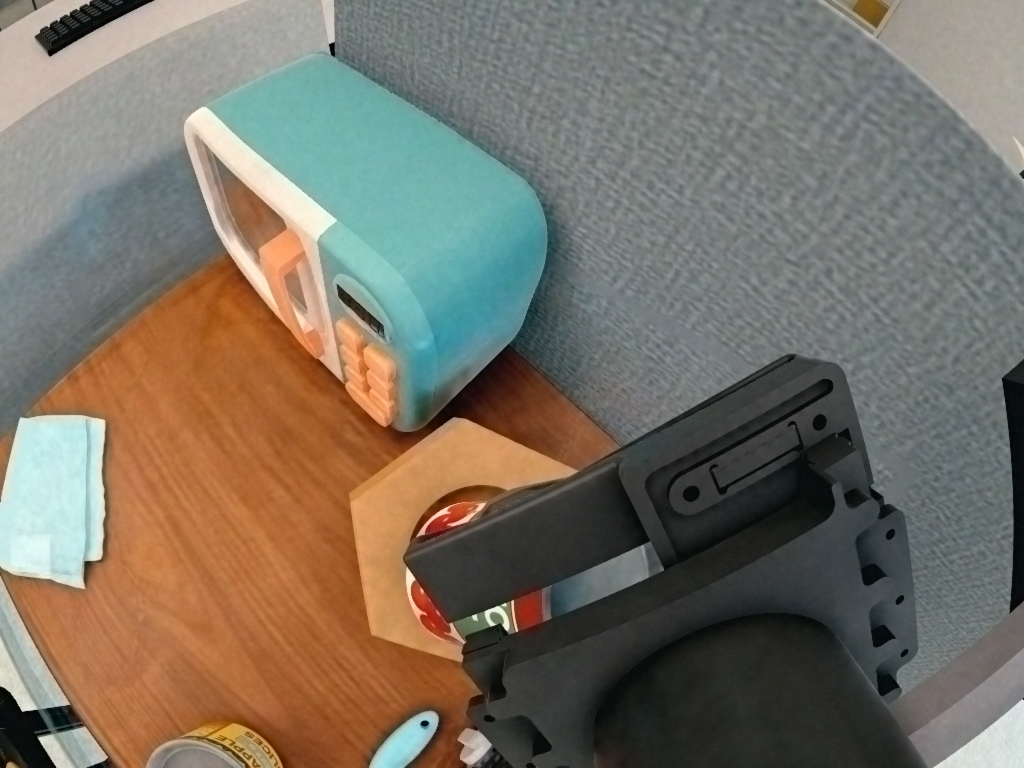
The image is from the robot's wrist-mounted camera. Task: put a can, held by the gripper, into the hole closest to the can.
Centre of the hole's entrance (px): [479, 554]
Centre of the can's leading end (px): [470, 574]
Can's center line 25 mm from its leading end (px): [506, 579]
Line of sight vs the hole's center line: 23.1°
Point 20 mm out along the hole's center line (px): [491, 567]
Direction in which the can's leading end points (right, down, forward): [-0.64, 0.21, 0.74]
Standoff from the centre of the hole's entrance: 15 mm
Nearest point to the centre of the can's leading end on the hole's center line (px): [488, 564]
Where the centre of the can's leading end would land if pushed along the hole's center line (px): [461, 564]
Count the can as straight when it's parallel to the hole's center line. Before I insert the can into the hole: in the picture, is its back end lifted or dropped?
Lifted
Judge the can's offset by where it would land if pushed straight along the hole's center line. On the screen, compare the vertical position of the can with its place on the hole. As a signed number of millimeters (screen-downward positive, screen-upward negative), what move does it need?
-4 mm
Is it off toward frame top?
No
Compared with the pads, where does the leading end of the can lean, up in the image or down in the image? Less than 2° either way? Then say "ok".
ok
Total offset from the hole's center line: 9 mm
